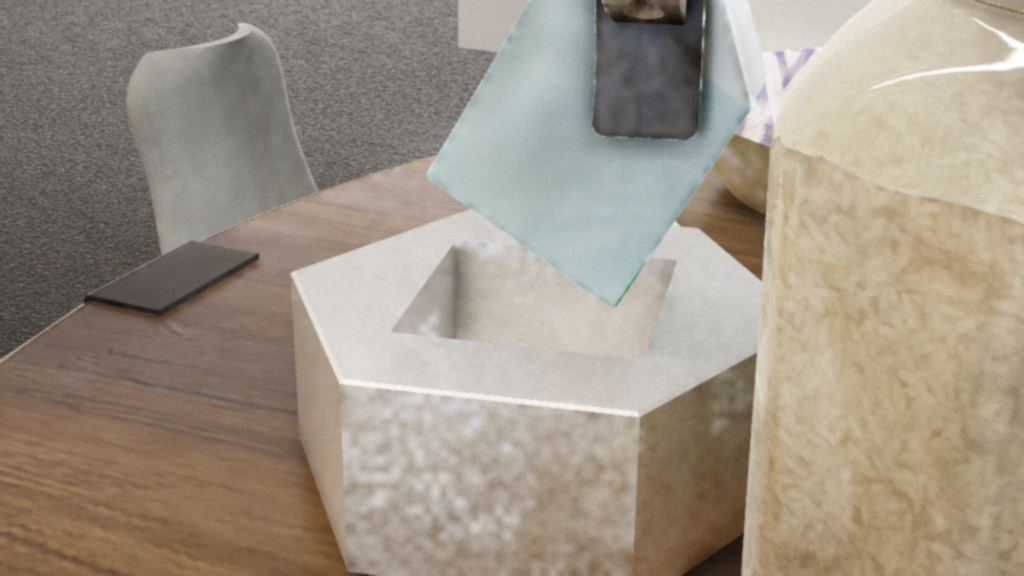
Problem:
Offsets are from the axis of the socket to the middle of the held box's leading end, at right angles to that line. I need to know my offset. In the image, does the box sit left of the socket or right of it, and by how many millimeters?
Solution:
Left of it, 1.1 mm
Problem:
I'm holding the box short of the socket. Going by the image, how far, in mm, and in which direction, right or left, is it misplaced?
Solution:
1.1 mm, left
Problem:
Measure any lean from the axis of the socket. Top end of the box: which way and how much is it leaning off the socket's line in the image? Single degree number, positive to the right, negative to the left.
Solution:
31°
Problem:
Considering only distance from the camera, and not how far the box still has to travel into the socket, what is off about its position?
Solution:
It is too far from the camera
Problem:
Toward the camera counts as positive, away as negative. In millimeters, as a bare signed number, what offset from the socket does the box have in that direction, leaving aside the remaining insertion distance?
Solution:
-4.4
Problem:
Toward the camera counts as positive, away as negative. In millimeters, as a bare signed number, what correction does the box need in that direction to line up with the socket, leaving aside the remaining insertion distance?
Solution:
4.4
